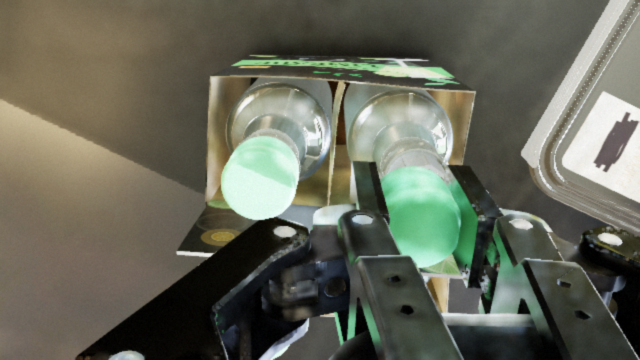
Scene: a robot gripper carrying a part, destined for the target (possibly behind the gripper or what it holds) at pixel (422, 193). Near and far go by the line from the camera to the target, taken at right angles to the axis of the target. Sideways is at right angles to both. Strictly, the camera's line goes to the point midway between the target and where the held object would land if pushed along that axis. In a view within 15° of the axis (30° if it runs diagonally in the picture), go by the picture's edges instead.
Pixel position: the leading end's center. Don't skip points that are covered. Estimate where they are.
(409, 202)
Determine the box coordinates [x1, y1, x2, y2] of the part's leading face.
[368, 165, 449, 237]
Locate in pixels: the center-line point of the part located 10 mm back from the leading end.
(414, 218)
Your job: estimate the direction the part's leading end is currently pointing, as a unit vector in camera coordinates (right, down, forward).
[-0.02, -0.42, 0.91]
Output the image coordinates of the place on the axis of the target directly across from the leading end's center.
(428, 207)
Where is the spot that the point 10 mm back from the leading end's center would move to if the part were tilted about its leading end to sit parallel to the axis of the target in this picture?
(413, 215)
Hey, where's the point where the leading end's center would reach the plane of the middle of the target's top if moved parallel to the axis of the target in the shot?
(404, 188)
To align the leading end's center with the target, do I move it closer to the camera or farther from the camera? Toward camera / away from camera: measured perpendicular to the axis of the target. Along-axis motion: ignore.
farther
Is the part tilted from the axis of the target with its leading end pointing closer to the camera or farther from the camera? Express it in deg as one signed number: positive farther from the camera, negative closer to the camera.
-6
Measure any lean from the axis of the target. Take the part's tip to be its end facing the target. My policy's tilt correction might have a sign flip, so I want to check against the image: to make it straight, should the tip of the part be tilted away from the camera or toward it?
The tip should be tilted away from the camera.
